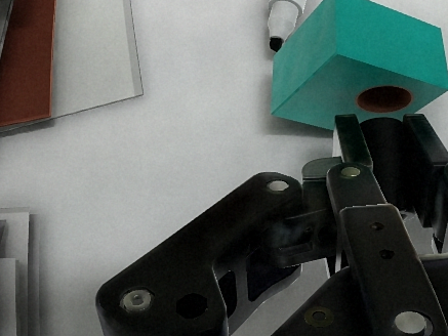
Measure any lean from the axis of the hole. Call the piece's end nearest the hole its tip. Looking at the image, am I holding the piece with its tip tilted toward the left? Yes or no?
Yes
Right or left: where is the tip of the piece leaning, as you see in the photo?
left
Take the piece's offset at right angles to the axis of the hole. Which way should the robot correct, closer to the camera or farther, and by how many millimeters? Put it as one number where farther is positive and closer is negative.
-4.4 mm
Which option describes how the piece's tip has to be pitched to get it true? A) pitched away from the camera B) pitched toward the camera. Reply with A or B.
A
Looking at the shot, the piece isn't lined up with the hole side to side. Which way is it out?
Left
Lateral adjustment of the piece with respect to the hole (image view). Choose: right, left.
Right
